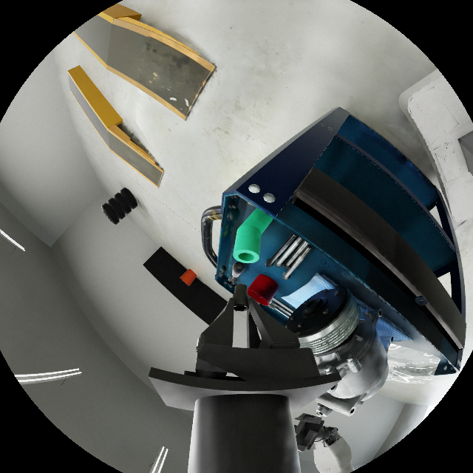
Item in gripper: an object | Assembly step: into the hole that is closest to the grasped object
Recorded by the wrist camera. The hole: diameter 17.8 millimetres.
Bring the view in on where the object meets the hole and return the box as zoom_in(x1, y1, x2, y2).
zoom_in(200, 230, 300, 330)
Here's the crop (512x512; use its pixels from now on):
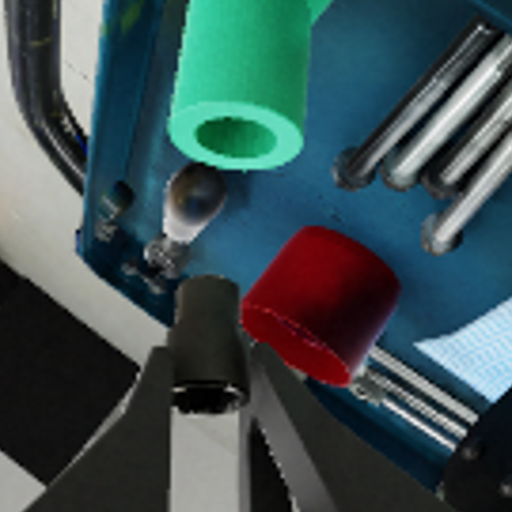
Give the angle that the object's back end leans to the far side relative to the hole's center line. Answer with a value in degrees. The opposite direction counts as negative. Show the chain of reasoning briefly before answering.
If it were straight, the object would be seen about 70° from end-on
It's seen about 58° from end-on
Its back end leans 70 - 58 = 12° to the near side, so its leading end points to the far side
=> -12
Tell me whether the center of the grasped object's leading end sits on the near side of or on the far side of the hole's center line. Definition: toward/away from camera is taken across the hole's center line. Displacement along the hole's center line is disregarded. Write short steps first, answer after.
Leading end at [209, 289], hole at [235, 138]
Gap along the axis ≈ 34.0 mm
Pushed straight in, it lands at [227, 143]
Its miss has a component of 5.9 px to the far side
Scale that way ≈ 2.26 px/mm
Offset = 5.9 / 2.26 = 2.6 mm
=> Far side
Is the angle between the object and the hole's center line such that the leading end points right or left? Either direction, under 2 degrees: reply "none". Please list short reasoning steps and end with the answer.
Leading end at [209, 289]
20 mm back along its center line: [206, 377]
If it were straight, that would be at [196, 384]
The difference has a component of 8.8 px right
At about 5.29 px/mm, that's 8.8 / 5.29 = 1.7 mm
Its back end leans asin(1.7 / 20) = 5° that way, so its leading end points left
=> Left
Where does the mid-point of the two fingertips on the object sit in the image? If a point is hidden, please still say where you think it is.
[205, 367]
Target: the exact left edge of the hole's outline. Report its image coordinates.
[193, 133]
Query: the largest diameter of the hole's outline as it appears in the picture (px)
84
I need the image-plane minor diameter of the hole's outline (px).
41
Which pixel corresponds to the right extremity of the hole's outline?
[277, 143]
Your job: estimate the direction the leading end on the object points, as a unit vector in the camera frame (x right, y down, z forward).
[0.04, -0.67, 0.74]
